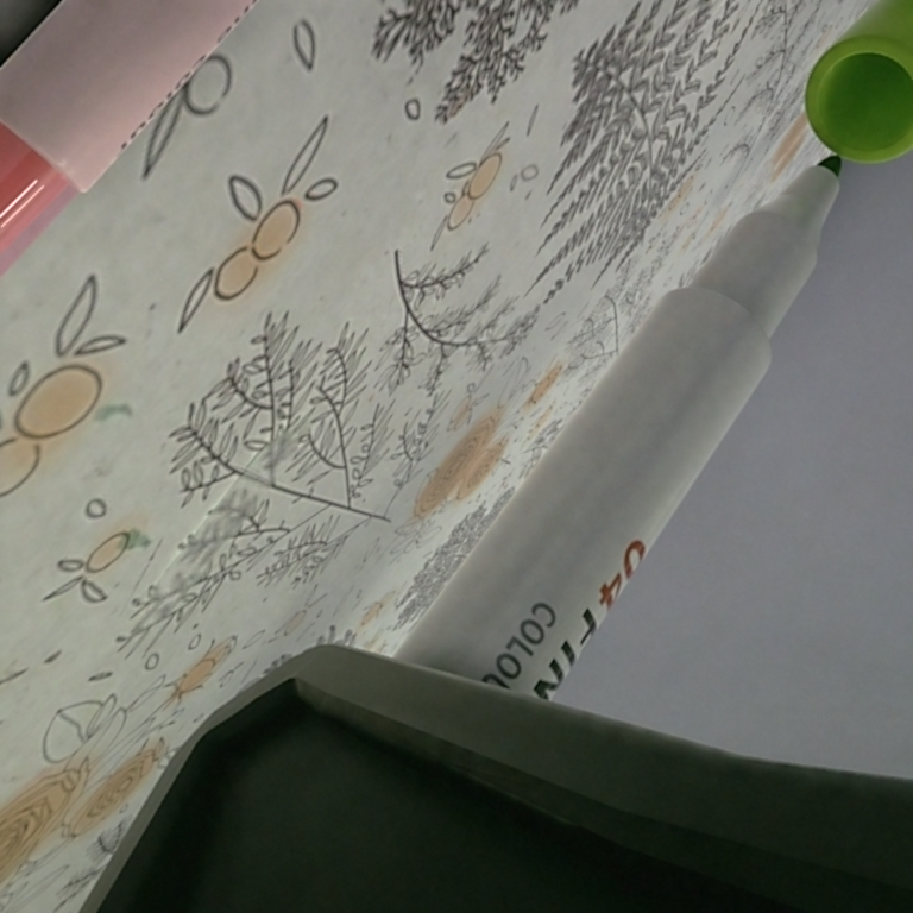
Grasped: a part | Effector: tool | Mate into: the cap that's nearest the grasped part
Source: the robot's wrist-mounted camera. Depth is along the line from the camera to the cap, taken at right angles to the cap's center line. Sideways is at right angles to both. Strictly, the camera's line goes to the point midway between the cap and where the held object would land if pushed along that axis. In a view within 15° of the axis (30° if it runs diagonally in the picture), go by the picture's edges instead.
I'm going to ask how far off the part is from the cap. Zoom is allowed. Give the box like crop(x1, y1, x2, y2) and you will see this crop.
crop(503, 0, 913, 410)
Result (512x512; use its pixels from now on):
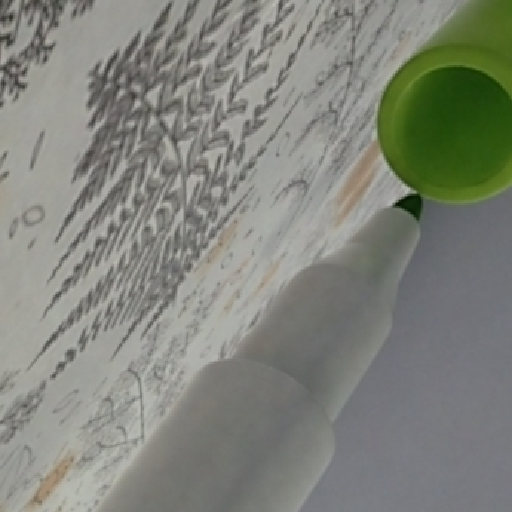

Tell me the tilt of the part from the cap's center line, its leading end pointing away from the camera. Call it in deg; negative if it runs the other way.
-9

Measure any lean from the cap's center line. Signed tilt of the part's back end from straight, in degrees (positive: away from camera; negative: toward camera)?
+9°

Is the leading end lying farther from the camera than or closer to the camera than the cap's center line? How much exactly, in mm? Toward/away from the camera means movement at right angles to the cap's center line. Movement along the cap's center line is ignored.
5.1 mm farther

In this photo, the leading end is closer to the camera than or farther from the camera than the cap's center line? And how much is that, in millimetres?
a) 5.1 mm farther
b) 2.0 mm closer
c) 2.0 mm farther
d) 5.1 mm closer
a
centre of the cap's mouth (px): (453, 127)
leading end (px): (417, 196)
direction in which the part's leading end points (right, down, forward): [0.57, -0.72, 0.38]

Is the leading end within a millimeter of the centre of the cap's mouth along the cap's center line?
yes
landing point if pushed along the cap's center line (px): (421, 192)
